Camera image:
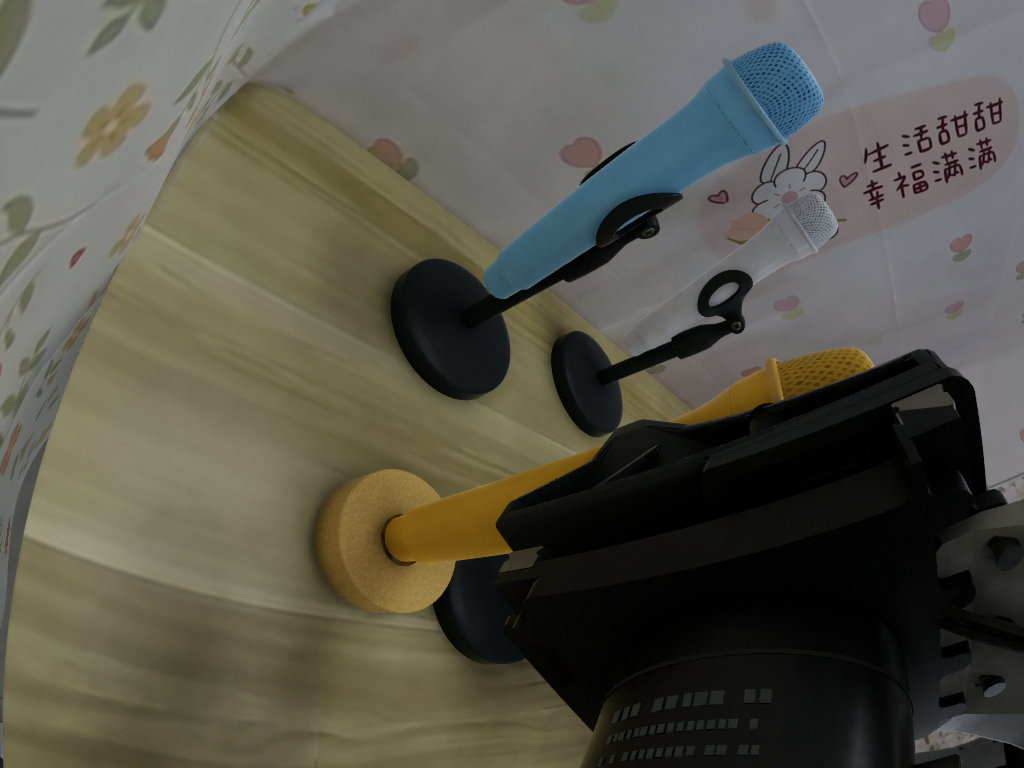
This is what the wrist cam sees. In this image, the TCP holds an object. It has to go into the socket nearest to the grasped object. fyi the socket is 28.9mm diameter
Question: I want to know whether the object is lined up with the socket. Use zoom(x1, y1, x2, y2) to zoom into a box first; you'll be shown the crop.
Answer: zoom(350, 460, 530, 640)
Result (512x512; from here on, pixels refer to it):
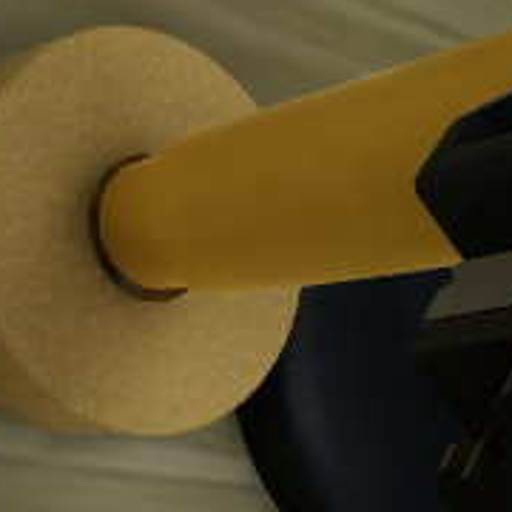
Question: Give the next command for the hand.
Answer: Move the object 1.6 mm away from the camera. Then slide it straight in.
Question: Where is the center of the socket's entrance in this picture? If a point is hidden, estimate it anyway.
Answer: (150, 227)
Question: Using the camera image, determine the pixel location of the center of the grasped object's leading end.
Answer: (149, 225)
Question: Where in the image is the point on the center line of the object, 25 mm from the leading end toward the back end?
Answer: (234, 208)
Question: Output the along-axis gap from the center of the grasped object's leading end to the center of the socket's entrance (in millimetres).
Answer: 1.9 mm
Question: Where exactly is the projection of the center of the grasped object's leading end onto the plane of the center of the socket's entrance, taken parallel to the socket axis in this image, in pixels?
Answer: (143, 226)
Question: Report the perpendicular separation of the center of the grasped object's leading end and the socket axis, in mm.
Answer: 1.7 mm
